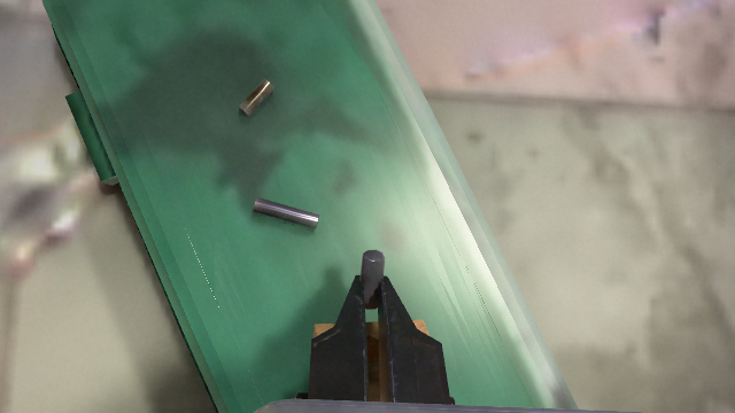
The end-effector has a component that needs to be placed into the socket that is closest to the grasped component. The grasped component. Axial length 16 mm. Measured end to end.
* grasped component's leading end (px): [369, 303]
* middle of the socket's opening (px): [364, 347]
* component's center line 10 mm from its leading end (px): [372, 272]
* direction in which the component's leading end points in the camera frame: [-0.08, 0.84, 0.53]
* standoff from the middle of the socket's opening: 8 mm
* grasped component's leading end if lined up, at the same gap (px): [366, 321]
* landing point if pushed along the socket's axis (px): [366, 329]
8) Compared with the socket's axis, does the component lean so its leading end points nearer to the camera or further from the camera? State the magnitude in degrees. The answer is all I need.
5° further
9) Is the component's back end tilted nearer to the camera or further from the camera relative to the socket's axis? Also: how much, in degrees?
5° nearer
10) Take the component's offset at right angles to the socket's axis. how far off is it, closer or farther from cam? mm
farther, 8 mm
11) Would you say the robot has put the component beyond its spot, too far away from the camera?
Yes
